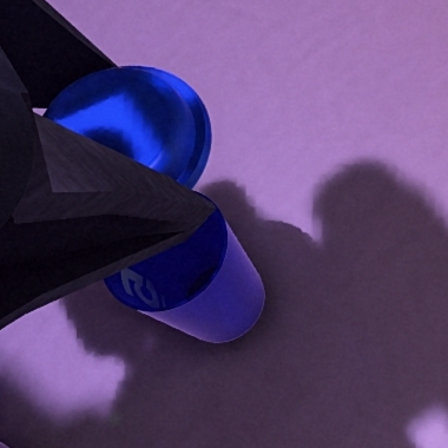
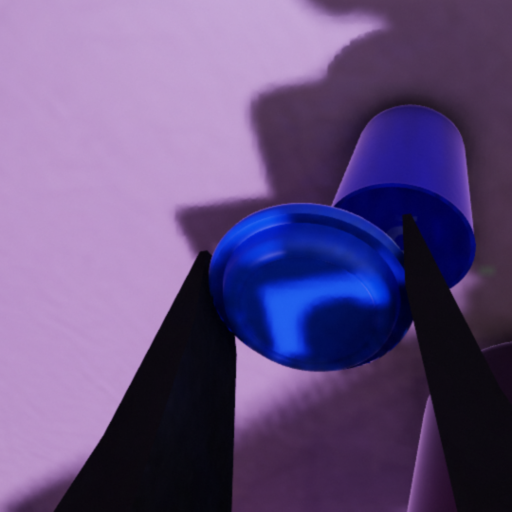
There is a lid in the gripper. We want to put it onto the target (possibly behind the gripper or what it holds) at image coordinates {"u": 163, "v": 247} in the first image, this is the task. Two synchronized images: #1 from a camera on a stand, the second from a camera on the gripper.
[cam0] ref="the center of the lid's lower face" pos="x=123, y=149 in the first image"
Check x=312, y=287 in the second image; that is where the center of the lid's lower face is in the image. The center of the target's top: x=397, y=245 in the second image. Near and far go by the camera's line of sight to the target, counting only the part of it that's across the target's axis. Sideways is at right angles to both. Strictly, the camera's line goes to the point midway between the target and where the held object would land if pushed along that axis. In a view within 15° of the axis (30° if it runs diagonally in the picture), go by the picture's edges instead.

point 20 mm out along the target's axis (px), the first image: x=114, y=204
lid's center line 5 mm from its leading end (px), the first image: x=112, y=135
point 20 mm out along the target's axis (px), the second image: x=386, y=317
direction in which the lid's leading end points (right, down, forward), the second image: [0.15, -0.55, 0.82]
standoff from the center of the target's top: 17.5 mm
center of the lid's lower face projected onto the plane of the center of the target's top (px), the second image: x=328, y=226
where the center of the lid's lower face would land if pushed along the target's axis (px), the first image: x=164, y=192
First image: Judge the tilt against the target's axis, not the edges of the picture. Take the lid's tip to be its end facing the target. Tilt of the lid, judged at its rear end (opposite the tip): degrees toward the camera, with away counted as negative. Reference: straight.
4°
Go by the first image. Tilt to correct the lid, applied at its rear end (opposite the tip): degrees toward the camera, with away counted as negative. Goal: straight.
-4°
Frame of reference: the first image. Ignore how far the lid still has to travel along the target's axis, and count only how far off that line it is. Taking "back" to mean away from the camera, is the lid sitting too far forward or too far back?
too far back
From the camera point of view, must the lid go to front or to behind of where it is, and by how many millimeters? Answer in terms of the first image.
To front, 10.9 mm
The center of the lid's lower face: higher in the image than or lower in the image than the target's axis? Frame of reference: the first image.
higher
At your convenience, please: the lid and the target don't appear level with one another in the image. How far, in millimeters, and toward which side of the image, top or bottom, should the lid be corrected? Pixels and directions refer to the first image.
Toward the bottom, 9.2 mm
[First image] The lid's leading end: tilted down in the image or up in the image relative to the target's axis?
down
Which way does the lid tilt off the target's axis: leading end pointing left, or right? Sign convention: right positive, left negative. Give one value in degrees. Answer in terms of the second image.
-1
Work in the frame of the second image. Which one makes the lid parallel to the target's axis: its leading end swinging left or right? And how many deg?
right, 1°
